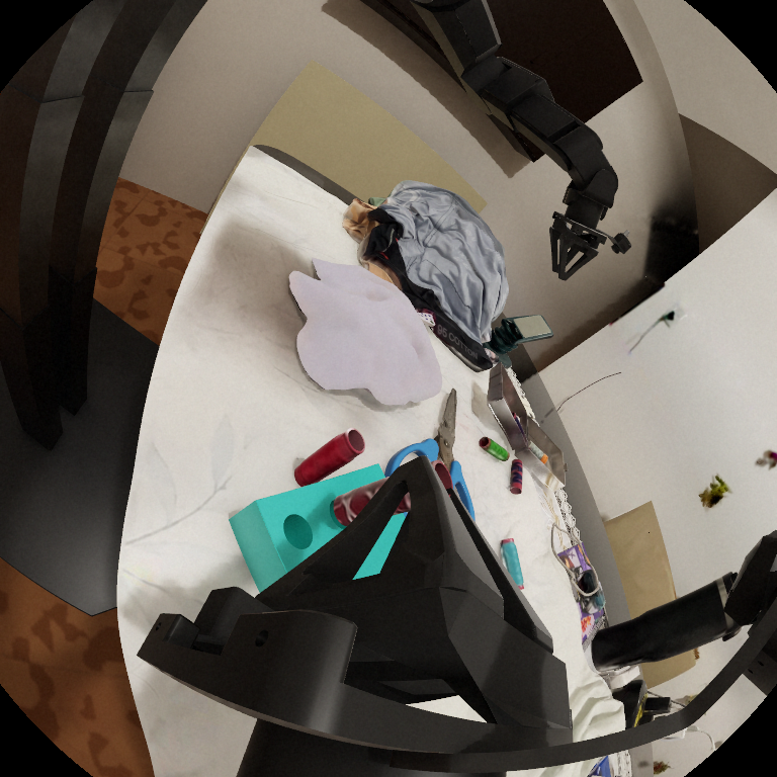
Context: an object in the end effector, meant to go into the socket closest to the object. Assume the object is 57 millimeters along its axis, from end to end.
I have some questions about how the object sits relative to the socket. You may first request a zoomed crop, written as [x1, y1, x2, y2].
[270, 460, 380, 570]
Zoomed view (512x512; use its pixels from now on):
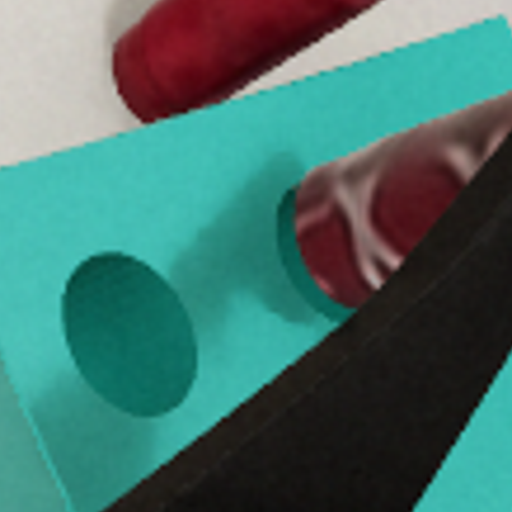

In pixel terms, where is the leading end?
(341, 237)

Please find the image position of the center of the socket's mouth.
(333, 251)

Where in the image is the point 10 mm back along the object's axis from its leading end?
(408, 218)

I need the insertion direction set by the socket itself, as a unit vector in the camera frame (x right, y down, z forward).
[-0.67, 0.52, 0.54]

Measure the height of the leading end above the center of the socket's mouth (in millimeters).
10.3

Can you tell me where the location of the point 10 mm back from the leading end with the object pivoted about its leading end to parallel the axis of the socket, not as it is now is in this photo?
(400, 210)

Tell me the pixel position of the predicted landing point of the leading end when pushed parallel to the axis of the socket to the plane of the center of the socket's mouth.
(286, 263)

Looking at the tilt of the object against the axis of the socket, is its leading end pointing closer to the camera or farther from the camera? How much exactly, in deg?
3° closer

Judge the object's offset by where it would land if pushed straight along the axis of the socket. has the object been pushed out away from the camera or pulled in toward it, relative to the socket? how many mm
pulled in toward the camera, 6.7 mm

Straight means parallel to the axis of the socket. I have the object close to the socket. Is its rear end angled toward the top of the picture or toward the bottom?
Bottom

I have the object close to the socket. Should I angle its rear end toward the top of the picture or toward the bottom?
Top
